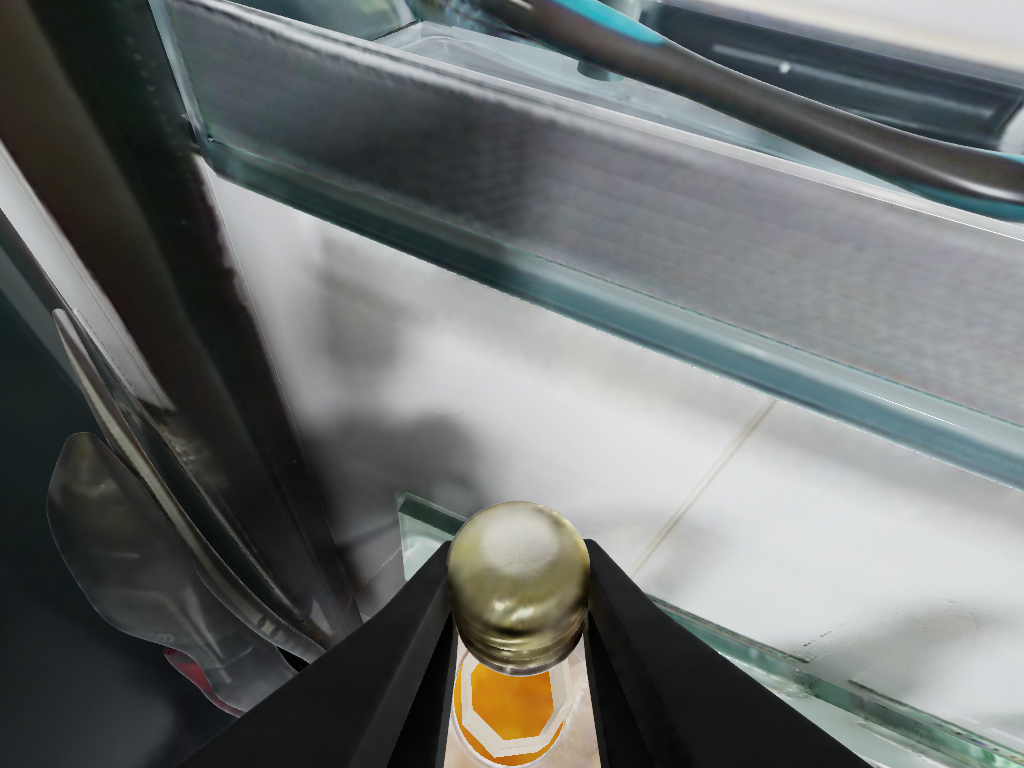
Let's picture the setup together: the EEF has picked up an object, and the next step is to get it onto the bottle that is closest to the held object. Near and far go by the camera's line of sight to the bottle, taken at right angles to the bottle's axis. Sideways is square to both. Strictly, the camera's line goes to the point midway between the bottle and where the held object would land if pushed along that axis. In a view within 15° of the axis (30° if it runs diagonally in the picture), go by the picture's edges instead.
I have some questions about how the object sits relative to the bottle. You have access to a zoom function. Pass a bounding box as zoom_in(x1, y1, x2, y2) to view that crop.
zoom_in(290, 328, 730, 768)
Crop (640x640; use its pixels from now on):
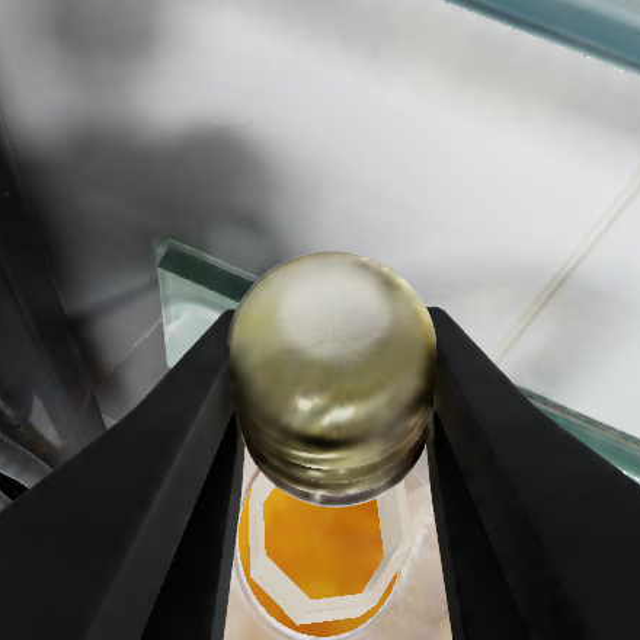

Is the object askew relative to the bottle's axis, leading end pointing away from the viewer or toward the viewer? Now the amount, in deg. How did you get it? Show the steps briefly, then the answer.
Leading end at [335, 399]
10 mm back along its center line: [334, 368]
If it were straight, that would be at [344, 375]
The difference has a component of 1.0 px away from the viewer
At about 7.12 px/mm, that's 1.0 / 7.12 = 0.1 mm
Its rear end leans asin(0.1 / 10) = 1° that way, so its leading end points toward the viewer
Final answer: 1° toward

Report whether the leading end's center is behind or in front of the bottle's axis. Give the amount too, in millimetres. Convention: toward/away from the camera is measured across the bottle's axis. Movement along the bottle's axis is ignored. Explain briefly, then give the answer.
Leading end at [335, 399], bottle at [332, 511]
Gap along the axis ≈ 4.0 mm
Pushed straight on, it lands at [331, 408]
Its miss has a component of 88.0 px away from the viewer
Scale that way ≈ 7.22 px/mm
Offset = 88.0 / 7.22 = 12.2 mm
Final answer: 12.2 mm behind

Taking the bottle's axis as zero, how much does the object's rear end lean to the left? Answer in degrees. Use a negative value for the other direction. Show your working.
Leading end at [335, 399]
10 mm back along its center line: [334, 368]
If it were straight, that would be at [344, 375]
The difference has a component of 11.6 px to the left
At about 7.36 px/mm, that's 11.6 / 7.36 = 1.6 mm
Its rear end leans asin(1.6 / 10) = 9° that way, so its leading end points to the right
Final answer: 9
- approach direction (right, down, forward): [-0.12, 0.66, 0.74]
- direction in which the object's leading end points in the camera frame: [0.01, 0.73, 0.69]
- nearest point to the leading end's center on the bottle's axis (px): [336, 504]
